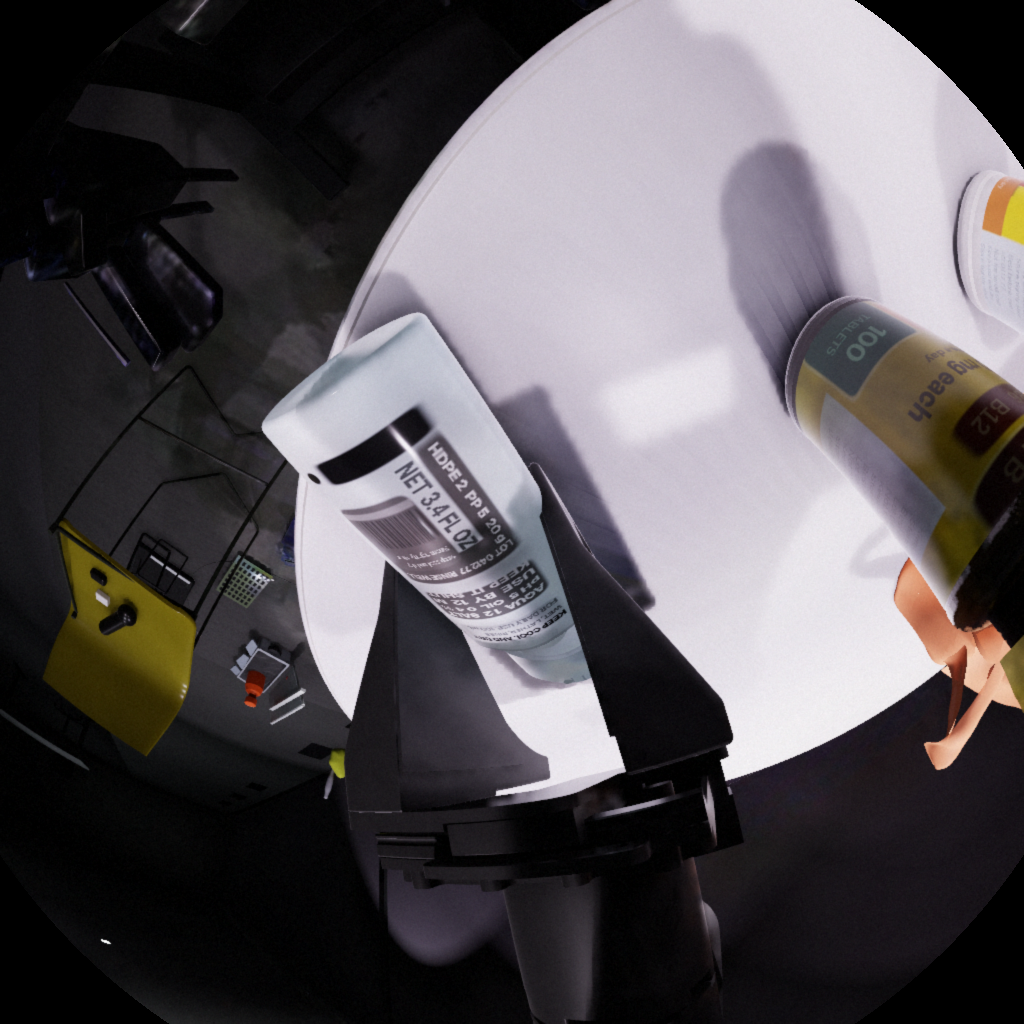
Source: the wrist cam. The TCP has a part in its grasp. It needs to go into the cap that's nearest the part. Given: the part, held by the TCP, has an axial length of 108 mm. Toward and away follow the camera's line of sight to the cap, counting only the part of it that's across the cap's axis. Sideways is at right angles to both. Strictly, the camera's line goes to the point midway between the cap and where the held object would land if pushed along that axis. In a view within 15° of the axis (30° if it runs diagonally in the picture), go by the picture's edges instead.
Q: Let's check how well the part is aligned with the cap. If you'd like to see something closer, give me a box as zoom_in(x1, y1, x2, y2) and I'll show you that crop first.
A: zoom_in(420, 490, 640, 710)
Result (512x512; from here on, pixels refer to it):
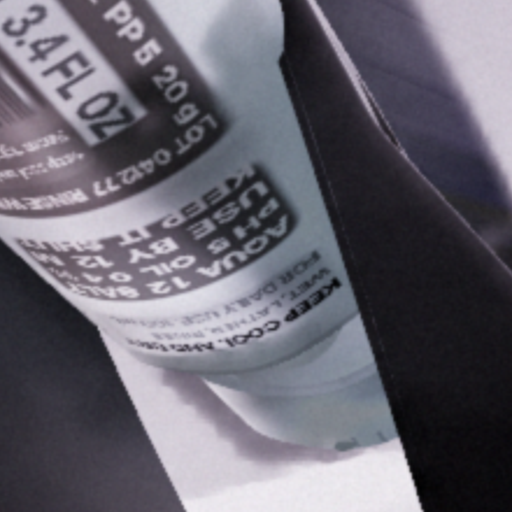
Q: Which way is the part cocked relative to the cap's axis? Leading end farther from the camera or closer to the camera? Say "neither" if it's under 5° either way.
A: neither
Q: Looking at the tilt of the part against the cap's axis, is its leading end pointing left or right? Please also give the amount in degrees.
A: right, 2°
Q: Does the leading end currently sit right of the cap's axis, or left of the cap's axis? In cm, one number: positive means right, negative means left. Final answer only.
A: -0.5
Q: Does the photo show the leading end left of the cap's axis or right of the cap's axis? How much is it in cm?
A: left, 0.5 cm
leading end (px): (292, 316)
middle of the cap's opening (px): (322, 304)
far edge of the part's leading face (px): (265, 279)
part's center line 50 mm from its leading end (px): (123, 118)
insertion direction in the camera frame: [0.43, 0.67, 0.61]
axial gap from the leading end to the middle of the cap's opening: 0.0 cm
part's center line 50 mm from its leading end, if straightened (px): (130, 108)
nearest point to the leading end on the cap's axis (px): (321, 303)
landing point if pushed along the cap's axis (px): (293, 317)
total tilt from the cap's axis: 2°
